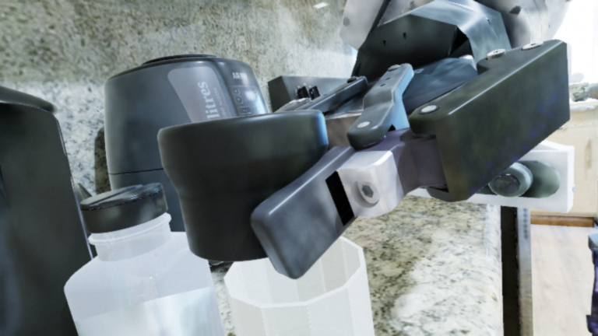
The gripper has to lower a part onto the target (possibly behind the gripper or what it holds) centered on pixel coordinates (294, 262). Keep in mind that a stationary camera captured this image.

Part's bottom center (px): (259, 230)
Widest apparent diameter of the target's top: 142 px
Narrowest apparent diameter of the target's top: 69 px
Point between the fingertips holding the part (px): (222, 237)
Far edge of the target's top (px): (286, 236)
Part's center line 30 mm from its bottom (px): (246, 145)
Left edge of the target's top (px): (223, 278)
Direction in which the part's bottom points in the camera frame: [0.12, 0.98, 0.16]
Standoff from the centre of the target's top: 5 mm
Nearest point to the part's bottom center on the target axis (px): (291, 246)
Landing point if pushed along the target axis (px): (262, 244)
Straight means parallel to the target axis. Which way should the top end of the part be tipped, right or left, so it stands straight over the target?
It should be tipped left.
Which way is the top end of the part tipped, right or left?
It's tipped right.
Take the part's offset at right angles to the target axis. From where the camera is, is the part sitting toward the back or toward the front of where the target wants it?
back
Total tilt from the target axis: 2°
